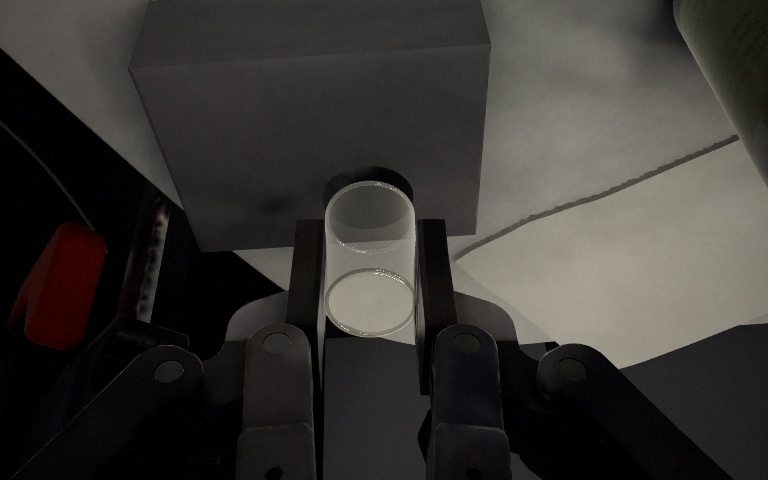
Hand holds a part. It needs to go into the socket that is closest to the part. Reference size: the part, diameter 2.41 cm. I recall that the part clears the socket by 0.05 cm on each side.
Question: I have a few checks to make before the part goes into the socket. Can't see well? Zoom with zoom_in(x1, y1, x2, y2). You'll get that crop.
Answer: zoom_in(240, 100, 500, 360)
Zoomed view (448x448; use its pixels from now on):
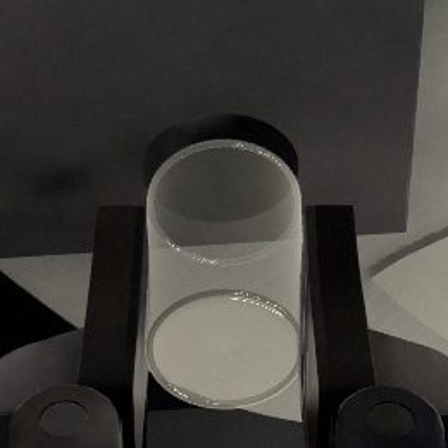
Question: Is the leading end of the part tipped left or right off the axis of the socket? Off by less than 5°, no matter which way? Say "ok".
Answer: ok
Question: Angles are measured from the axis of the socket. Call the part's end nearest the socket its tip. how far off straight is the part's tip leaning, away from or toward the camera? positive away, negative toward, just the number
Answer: +11°
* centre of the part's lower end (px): [224, 203]
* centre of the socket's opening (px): [220, 170]
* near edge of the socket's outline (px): [217, 113]
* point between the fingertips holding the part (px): [225, 262]
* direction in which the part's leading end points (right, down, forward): [-0.03, -0.62, 0.78]
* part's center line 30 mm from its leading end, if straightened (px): [230, 362]
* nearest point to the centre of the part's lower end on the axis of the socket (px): [221, 201]
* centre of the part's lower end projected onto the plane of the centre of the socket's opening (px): [222, 172]
